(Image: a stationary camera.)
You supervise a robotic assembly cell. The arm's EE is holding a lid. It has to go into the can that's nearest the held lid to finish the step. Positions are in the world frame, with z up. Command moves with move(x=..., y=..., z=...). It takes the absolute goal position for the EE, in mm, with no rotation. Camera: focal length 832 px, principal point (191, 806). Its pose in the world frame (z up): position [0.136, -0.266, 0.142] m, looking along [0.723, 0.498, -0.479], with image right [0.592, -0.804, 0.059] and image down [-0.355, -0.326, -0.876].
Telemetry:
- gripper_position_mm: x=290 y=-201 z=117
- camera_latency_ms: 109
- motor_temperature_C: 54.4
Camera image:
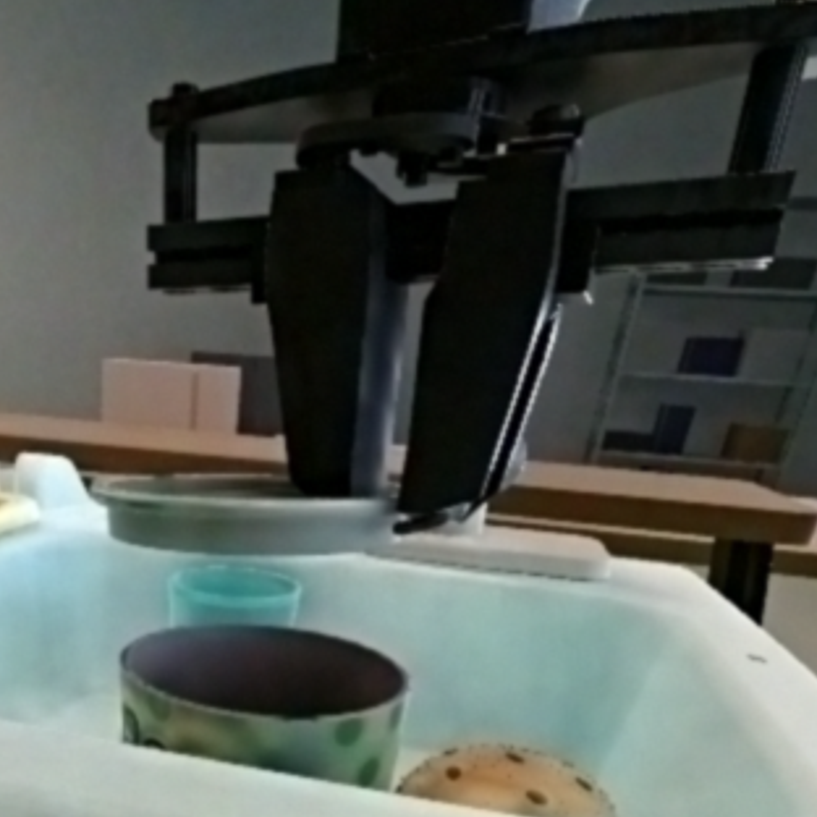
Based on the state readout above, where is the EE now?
x=290 y=-201 z=117
